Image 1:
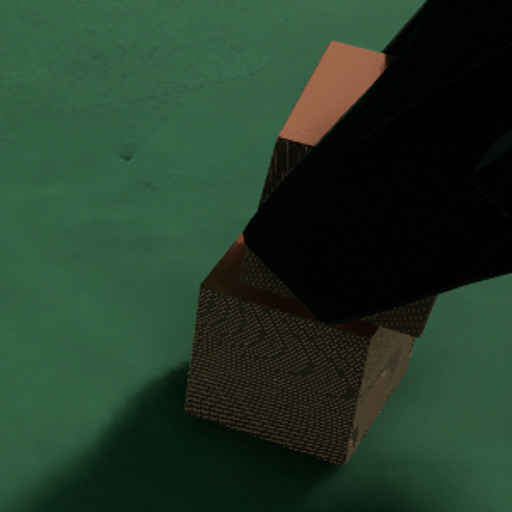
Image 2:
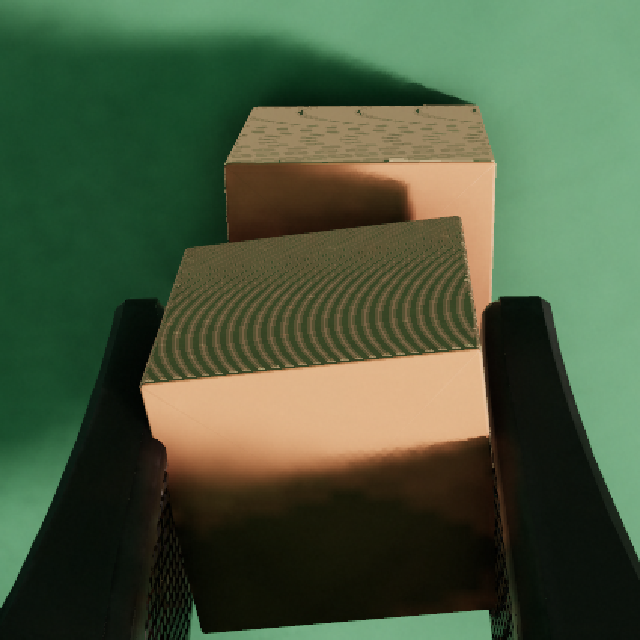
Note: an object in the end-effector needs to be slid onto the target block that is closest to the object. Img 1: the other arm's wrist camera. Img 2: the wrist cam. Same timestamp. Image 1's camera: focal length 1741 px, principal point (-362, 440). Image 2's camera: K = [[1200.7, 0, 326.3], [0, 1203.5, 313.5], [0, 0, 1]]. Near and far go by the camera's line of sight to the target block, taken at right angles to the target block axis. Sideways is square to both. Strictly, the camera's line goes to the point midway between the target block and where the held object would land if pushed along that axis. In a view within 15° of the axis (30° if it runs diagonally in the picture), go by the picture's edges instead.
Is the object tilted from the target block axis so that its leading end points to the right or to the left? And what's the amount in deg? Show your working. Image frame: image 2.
Leading end at (339, 347)
20 mm back along its center line: (334, 445)
If it were straight, that would be at (331, 428)
The difference has a component of 4.5 px to the right
At about 9.99 px/mm, that's 4.5 / 9.99 = 0.5 mm
Its rear end leans asin(0.5 / 20) = 1° that way, so its leading end points to the left
Answer: left, 1 deg
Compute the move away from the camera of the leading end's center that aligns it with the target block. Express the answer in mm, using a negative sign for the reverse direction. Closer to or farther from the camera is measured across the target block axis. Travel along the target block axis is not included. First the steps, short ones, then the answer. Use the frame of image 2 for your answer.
Image 2: leading end at (339, 347), target block at (360, 285)
Image 1: leading end at (351, 257), target block at (318, 262)
Let g be the gap along the axis, d the offset away from image 2's camera, and s the offset to the right in image 2
s ≈ -1.7 mm
In image 2 it looks 7.3 mm out along the axis: 0.36 g + 0.93 d + 0.02 s = 7.3
In image 1 it looks 1.4 mm out along the axis: 0.8 g - 0.22 d + 0.55 s = 1.4
Solving: g = 4.6 mm, d = 6.1 mm
Answer: -6.1
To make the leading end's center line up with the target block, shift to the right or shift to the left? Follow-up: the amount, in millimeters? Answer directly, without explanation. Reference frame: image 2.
right, 1.7 mm
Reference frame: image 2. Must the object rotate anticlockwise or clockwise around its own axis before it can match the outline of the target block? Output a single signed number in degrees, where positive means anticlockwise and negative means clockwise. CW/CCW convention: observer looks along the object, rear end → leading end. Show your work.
Across its leading end, its midline runs from (209, 361) to (473, 332)
Matched to the target block, that would run from (207, 347) to (473, 346)
So it's rolled about 7° anticlockwise
Answer: -7
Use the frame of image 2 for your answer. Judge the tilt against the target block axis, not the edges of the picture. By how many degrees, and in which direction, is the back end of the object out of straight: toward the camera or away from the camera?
6°, away from the camera
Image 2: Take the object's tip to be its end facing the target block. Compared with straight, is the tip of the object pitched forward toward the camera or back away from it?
The tip is pitched forward toward the camera.
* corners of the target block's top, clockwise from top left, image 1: (271, 193), (439, 239), (371, 339), (197, 285)
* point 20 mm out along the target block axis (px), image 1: (335, 165)
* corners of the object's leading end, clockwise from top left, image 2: (184, 246), (461, 213), (484, 440), (232, 465)
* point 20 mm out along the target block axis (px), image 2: (355, 355)
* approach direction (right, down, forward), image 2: [0.05, -0.38, 0.92]
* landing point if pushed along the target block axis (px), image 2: (341, 331)
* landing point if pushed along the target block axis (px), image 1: (347, 279)
